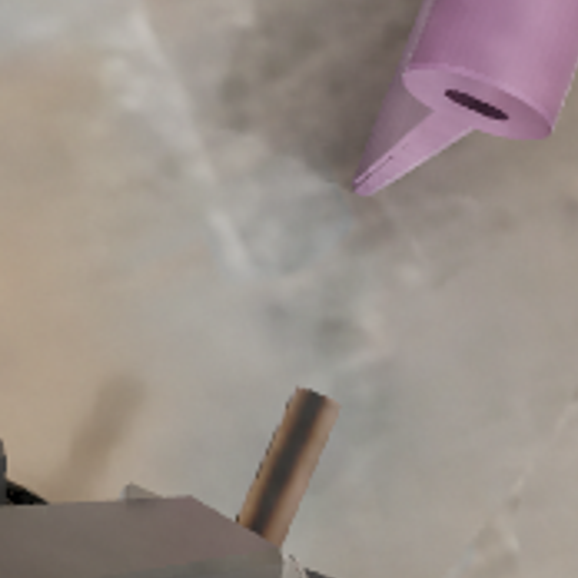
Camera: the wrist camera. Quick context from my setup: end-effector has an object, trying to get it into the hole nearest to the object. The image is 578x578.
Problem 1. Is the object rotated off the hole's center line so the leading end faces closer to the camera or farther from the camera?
farther

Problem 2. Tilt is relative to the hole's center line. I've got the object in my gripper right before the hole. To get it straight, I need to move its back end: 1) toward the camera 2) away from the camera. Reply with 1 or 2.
2
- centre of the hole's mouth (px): [476, 105]
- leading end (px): [318, 396]
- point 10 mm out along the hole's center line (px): [437, 206]
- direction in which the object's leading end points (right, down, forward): [0.36, -0.86, 0.36]
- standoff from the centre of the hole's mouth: 30 mm
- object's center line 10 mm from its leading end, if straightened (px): [276, 503]
